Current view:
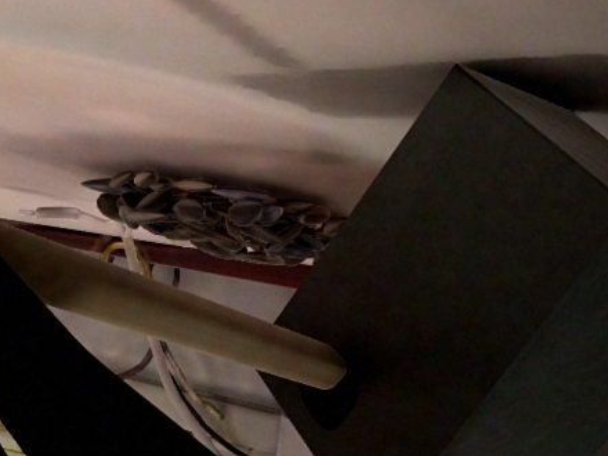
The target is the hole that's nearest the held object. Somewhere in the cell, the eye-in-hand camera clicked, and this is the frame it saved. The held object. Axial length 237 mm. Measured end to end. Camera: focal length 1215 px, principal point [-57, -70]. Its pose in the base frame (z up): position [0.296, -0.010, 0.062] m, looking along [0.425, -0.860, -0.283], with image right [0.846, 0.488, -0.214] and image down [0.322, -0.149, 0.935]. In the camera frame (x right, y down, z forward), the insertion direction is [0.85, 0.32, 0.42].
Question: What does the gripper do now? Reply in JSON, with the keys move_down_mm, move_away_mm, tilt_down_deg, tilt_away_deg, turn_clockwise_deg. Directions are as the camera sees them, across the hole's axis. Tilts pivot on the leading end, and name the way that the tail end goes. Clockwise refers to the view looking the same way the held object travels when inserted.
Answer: {"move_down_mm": 3.6, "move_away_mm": 1.3, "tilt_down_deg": 2, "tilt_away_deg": 21, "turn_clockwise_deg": 0}

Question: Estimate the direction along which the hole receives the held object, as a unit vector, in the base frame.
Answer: [1.00, 0.00, 0.00]

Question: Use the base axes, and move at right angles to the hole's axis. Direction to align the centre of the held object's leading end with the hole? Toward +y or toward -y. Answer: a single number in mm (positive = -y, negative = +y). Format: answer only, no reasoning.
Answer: 1

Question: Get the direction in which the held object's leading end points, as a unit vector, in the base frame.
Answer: [0.93, -0.37, 0.03]

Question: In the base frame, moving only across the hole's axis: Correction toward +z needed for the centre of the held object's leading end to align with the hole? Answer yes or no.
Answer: yes

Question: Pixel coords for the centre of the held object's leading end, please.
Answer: [328, 367]

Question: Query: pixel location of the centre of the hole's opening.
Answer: [329, 389]

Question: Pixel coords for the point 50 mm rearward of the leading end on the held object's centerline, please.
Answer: [201, 324]

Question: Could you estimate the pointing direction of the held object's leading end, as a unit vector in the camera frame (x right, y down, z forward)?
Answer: [0.60, 0.38, 0.70]

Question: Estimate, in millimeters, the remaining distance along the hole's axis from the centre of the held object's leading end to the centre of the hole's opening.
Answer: 2 mm

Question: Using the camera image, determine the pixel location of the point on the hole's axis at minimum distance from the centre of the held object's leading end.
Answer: [320, 387]
